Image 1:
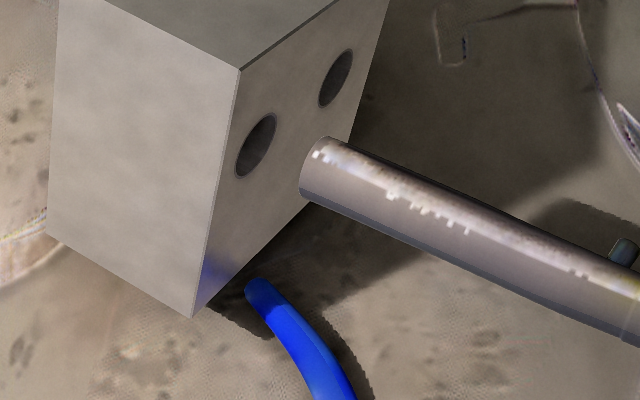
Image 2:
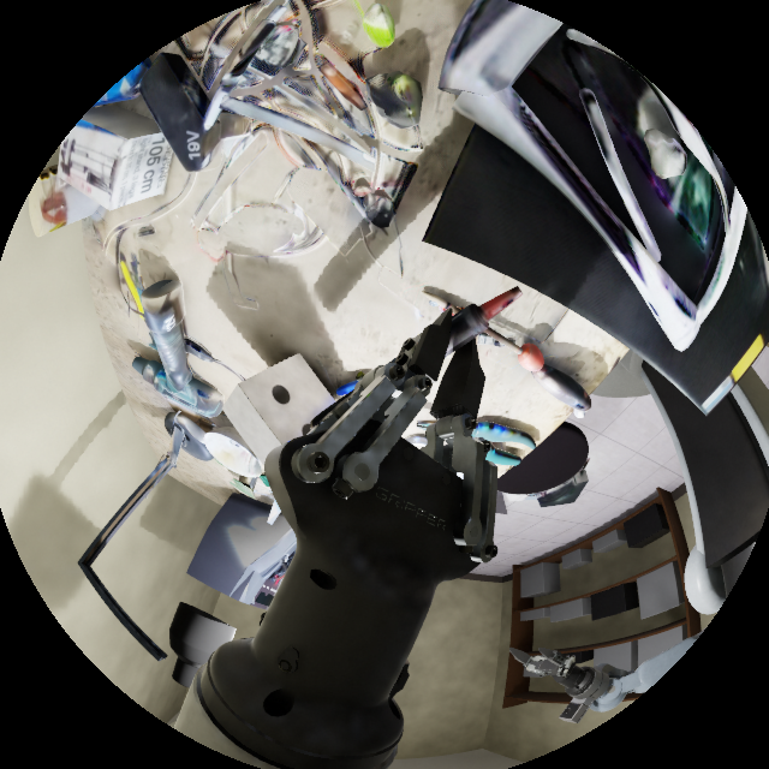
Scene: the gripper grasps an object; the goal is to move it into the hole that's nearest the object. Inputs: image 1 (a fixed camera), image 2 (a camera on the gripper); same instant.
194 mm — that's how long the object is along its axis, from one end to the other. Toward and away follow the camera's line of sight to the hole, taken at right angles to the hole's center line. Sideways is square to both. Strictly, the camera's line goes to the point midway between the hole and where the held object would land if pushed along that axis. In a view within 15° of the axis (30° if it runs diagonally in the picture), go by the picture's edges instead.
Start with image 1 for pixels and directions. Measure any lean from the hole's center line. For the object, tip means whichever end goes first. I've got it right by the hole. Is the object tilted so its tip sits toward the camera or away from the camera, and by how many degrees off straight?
Tip away from the camera, 3°
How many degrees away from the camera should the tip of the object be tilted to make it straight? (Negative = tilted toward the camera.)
-3°
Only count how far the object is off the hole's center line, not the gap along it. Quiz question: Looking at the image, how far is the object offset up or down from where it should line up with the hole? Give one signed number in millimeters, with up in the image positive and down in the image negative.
+2.5 mm
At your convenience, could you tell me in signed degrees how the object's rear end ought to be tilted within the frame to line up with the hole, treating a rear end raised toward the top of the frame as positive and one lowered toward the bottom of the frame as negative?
-4°
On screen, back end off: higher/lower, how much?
Higher, 4°
